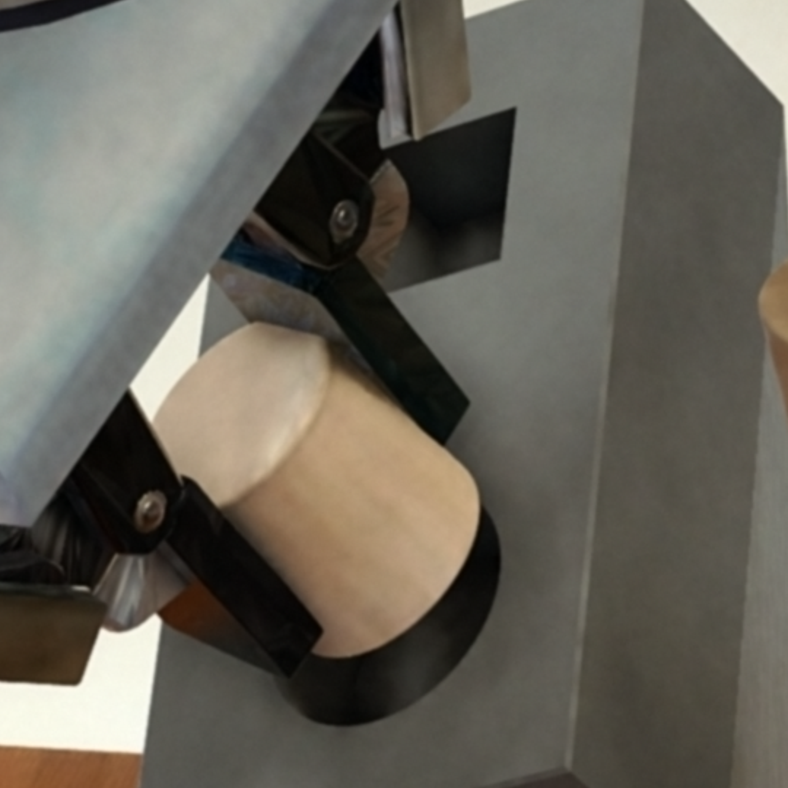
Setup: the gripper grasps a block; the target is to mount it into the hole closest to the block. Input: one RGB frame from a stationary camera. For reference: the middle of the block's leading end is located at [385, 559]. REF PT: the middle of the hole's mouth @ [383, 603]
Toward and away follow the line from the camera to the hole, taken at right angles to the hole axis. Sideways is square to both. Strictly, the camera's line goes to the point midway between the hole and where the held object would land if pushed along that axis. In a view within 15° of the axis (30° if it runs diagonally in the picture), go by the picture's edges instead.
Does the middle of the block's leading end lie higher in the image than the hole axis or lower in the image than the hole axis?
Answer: higher
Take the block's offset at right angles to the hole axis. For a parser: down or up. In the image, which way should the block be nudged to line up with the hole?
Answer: down
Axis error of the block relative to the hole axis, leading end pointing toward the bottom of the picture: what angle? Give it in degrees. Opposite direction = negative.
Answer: 0.5
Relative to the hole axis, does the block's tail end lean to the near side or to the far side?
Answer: far side
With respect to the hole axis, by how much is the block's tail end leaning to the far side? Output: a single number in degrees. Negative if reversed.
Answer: 8.0
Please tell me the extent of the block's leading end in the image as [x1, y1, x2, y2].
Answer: [291, 459, 482, 659]
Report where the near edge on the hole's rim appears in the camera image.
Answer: [455, 667]
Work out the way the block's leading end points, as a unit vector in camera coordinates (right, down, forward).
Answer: [0.60, 0.55, 0.58]
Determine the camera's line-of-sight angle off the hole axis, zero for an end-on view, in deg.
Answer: 47.4°
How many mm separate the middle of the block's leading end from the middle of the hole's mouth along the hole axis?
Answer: 2.7 mm
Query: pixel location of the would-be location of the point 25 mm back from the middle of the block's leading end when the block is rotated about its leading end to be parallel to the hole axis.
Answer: [267, 453]
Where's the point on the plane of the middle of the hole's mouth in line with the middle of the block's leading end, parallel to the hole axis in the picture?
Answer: [398, 570]
